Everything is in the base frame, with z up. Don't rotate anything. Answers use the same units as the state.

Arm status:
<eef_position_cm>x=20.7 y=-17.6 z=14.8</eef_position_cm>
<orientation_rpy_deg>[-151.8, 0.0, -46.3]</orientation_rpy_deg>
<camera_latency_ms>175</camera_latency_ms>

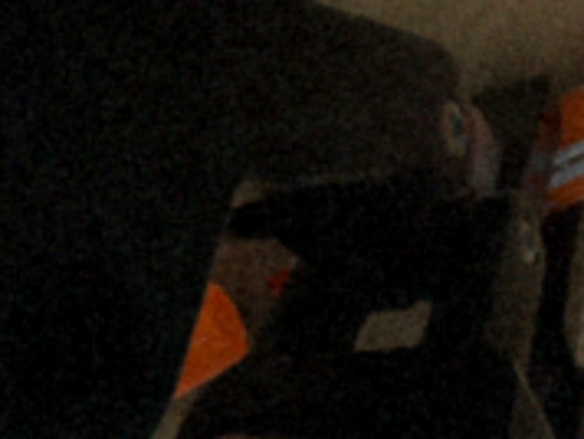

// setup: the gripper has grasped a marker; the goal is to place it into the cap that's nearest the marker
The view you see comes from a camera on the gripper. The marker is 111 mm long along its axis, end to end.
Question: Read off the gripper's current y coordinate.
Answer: -17.6 cm
